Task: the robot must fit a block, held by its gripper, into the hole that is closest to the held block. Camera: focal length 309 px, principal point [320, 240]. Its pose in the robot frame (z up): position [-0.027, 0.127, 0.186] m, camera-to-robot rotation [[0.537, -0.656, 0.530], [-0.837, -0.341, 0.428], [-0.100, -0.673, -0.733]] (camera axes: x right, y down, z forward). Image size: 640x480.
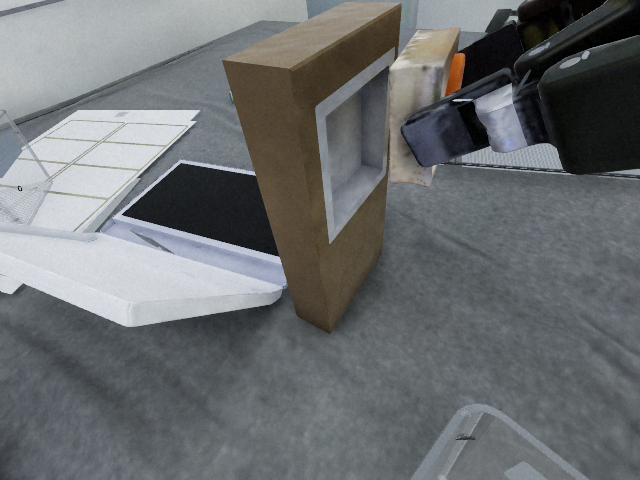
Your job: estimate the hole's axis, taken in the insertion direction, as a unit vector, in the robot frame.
[0.00, 1.00, 0.00]

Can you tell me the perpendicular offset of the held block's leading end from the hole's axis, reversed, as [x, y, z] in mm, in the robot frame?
[-25.4, 0.0, -9.3]

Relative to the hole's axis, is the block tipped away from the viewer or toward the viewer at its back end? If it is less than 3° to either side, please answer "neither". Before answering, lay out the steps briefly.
If it were straight, the block would be seen about 72° from end-on
It's seen about 78° from end-on
Its back end leans 78 - 72 = 6° away from the viewer, so its leading end points toward the viewer
Final answer: Away

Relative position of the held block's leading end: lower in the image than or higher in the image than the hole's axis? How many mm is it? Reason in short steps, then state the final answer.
Leading end at [402, 108], hole at [360, 150]
Gap along the axis ≈ 8.4 mm
Pushed straight in, it lands at [385, 105]
Its miss has a component of 48.7 px toward the top of the picture
Scale that way ≈ 2.33 px/mm
Offset = 48.7 / 2.33 = 20.9 mm
Final answer: Higher, 20.9 mm

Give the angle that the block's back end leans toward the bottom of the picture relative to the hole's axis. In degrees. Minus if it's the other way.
-8

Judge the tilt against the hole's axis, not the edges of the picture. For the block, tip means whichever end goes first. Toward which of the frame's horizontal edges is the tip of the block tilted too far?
Toward the bottom edge

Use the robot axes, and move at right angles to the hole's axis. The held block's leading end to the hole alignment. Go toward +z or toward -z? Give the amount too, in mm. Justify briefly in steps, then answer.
Move toward the bottom of the picture ≈ 20.9 mm, along [-0.51, 0.00, -0.86]
Move away from the viewer ≈ -17.2 mm, along [0.86, 0.00, -0.51]
z: 20.9 × -0.86 + -17.2 × -0.51 = -9.2 mm
Final answer: -z, 9.2 mm

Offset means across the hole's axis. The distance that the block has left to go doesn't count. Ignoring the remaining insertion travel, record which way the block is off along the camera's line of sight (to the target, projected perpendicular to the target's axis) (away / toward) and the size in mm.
Away, 17.2 mm

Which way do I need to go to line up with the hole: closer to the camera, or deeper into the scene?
Closer to the camera.

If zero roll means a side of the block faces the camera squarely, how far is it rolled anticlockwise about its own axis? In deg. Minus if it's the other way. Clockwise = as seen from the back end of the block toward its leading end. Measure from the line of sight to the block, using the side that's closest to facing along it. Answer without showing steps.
+24
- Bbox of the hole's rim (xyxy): [325, 64, 389, 229]
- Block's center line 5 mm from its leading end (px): [413, 108]
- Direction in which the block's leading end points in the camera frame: [-0.90, -0.18, 0.39]
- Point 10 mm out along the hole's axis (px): [381, 155]
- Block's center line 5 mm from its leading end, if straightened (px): [413, 110]
